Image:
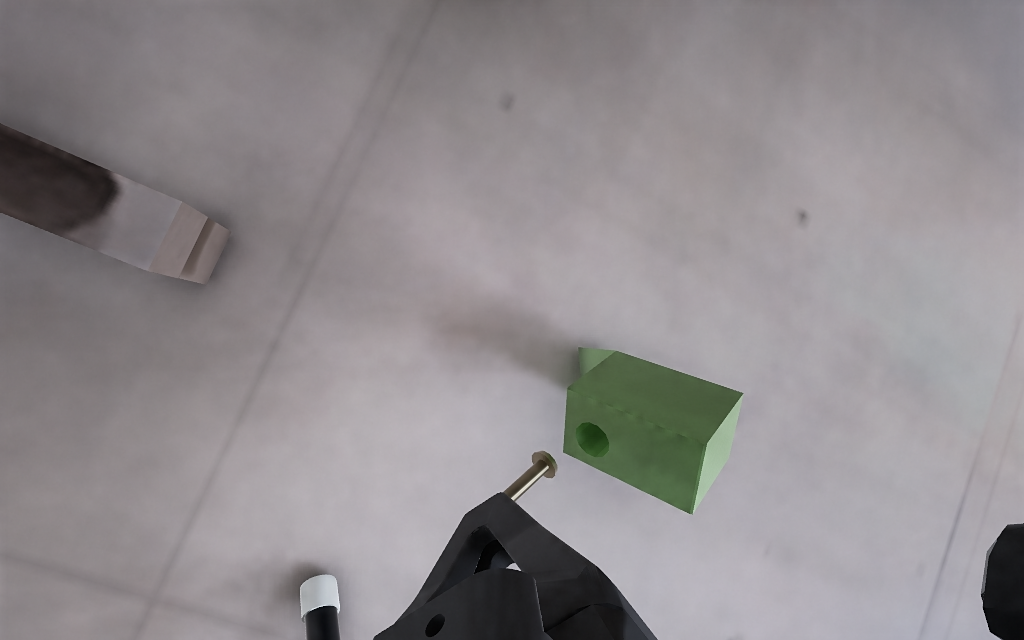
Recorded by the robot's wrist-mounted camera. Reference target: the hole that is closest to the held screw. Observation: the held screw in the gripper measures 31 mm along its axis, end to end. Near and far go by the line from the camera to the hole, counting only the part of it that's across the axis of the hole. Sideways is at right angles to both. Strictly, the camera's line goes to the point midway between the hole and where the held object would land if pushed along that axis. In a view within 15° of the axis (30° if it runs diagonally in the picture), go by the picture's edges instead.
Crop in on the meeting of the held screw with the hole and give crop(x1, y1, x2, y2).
crop(500, 380, 650, 530)
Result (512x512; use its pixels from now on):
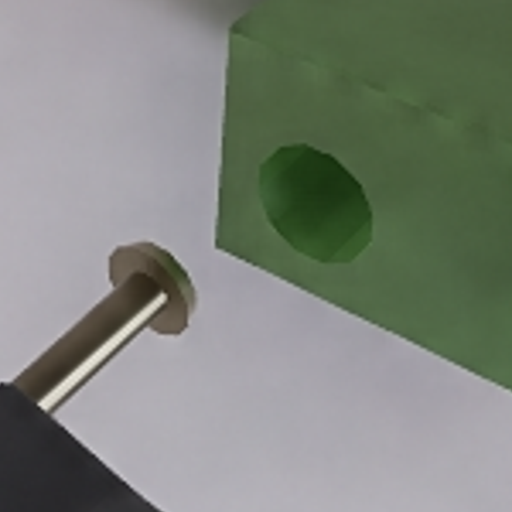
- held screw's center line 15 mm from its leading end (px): [66, 366]
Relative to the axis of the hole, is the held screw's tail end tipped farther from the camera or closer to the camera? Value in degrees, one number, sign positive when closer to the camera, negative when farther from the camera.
-8
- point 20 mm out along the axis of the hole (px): [203, 309]
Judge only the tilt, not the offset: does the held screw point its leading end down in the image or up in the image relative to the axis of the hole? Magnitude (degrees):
up, 1 deg
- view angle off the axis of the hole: 45 deg
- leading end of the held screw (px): [166, 273]
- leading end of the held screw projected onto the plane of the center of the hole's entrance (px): [237, 211]
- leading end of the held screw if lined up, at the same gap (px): [245, 269]
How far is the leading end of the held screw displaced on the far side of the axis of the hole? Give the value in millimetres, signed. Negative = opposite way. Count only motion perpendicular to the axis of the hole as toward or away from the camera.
+9.0
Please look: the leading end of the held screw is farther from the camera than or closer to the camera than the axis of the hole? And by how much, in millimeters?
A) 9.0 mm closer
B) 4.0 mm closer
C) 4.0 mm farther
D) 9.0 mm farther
D
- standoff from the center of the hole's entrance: 12.8 mm
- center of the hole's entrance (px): [314, 204]
